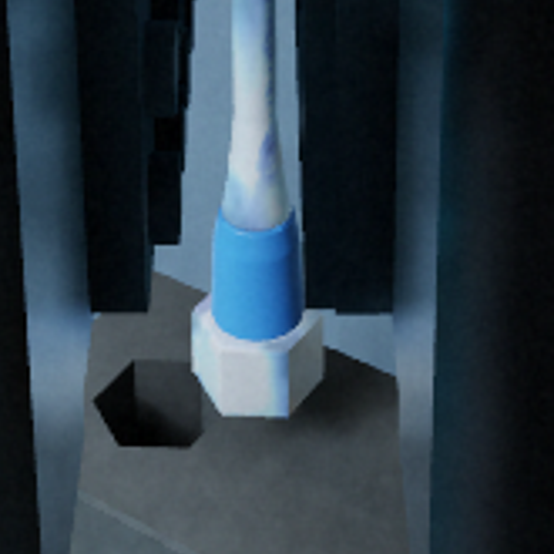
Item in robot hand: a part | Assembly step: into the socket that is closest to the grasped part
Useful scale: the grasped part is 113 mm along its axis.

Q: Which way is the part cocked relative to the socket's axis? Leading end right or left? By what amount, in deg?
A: left, 1°
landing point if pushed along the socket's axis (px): [259, 427]
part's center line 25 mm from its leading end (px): [255, 82]
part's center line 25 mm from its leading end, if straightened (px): [250, 84]
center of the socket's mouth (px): [160, 402]
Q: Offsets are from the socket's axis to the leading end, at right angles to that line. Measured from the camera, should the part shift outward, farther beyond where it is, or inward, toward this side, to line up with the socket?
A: Outward
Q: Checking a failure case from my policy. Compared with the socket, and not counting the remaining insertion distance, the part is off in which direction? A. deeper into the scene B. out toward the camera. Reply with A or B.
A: B
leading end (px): [258, 377]
